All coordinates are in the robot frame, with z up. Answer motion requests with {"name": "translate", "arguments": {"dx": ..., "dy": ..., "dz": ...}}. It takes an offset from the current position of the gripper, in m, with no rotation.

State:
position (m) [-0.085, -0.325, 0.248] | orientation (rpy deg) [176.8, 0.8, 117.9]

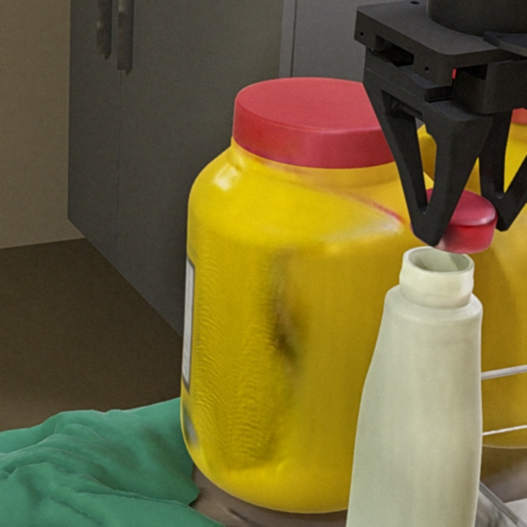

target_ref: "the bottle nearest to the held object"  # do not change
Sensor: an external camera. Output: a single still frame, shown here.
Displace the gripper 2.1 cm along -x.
{"name": "translate", "arguments": {"dx": -0.021, "dy": 0.000, "dz": 0.000}}
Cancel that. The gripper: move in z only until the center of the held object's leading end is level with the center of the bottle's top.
{"name": "translate", "arguments": {"dx": 0.000, "dy": 0.000, "dz": -0.016}}
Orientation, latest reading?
[176.8, 0.8, 117.9]
